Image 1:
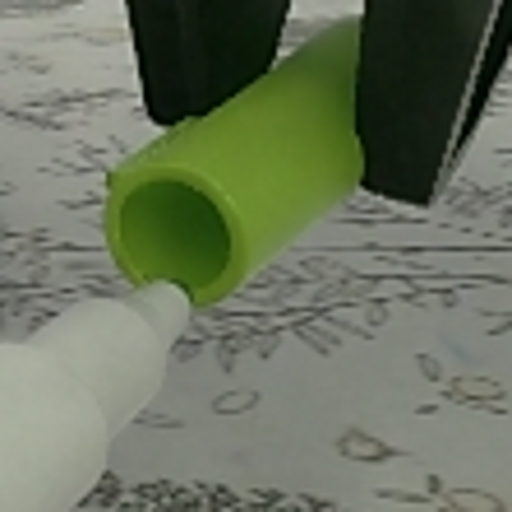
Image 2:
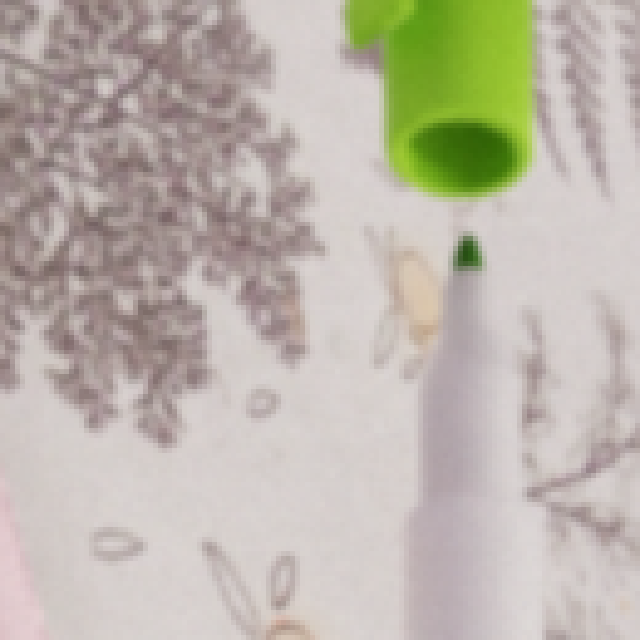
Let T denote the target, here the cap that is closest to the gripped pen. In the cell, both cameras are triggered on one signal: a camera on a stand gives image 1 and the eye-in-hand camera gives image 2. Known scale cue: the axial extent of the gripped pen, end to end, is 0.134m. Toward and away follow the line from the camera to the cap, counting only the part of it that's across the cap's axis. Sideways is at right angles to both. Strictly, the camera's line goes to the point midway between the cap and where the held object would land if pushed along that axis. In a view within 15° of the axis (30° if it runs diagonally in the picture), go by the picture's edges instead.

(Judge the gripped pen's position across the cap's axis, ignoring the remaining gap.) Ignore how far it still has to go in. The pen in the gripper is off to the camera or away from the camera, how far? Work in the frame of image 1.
To the camera, 1.0 mm.

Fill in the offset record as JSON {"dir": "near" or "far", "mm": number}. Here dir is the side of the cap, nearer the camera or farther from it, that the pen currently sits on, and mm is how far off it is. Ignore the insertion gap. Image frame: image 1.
{"dir": "near", "mm": 1.0}

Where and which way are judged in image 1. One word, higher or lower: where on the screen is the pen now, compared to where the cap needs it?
lower

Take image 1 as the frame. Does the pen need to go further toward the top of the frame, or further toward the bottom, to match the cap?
Further toward the top

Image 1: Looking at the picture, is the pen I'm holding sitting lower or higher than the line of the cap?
lower
